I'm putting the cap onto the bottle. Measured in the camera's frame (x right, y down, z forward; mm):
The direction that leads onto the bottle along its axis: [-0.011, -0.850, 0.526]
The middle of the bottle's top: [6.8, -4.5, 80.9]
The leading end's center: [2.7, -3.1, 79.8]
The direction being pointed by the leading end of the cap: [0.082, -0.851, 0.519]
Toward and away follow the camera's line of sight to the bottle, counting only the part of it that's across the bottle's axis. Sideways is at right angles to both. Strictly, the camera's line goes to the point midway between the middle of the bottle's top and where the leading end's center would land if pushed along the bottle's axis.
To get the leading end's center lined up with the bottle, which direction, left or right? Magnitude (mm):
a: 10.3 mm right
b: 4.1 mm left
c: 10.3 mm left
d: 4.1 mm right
d

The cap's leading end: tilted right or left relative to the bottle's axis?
Right

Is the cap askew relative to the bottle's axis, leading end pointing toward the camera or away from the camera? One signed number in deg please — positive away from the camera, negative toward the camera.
0

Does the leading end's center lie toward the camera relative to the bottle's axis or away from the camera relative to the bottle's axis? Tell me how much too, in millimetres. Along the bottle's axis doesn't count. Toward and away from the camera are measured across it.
Toward, 0.5 mm
